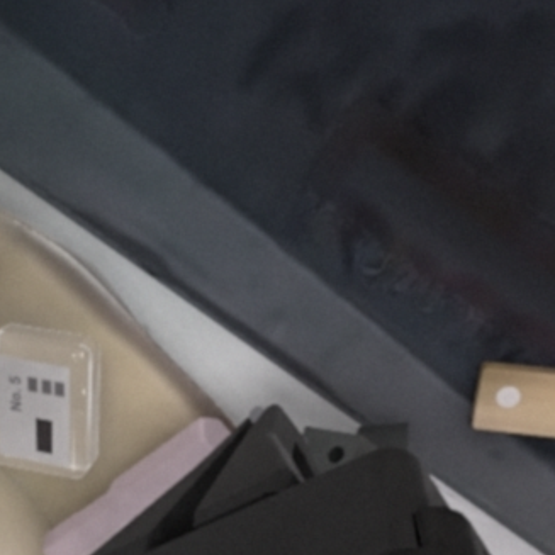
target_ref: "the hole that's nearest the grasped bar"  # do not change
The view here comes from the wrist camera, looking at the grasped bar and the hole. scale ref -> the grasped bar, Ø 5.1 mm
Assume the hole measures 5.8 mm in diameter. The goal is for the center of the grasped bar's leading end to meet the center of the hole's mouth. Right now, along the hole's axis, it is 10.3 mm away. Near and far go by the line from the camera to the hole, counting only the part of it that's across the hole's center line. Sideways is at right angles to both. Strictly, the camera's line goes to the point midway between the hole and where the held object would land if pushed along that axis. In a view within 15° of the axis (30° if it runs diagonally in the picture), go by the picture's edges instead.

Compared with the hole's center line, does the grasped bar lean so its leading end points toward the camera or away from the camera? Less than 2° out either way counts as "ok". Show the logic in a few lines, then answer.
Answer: If it were straight, the grasped bar would be seen about 41° from end-on
It's seen about 33° from end-on
Its back end leans 41 - 33 = 8° toward the camera, so its leading end points away from the camera
=> Away
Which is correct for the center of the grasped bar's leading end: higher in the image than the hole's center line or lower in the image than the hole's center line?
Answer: Lower
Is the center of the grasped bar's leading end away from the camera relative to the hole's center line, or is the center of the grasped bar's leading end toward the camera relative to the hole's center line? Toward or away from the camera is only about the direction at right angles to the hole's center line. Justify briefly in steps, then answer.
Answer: Leading end at (300, 444), hole at (336, 454)
Gap along the axis ≈ 10.3 mm
Pushed straight in, it lands at (318, 456)
Its miss has a component of 13.9 px away from the camera
Scale that way ≈ 2.53 px/mm
Offset = 13.9 / 2.53 = 5.5 mm
=> Away
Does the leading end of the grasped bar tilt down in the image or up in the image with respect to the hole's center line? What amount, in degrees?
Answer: 0°
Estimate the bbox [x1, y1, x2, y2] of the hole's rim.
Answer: [328, 445, 344, 463]
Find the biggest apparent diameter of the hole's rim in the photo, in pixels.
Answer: 19 px
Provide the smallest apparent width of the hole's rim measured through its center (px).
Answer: 15 px
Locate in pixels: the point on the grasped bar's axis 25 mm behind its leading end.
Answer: (259, 416)
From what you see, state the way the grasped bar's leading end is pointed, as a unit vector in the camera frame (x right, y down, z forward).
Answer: [0.51, 0.31, 0.80]
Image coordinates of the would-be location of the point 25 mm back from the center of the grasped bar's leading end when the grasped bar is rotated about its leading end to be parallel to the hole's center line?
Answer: (252, 411)
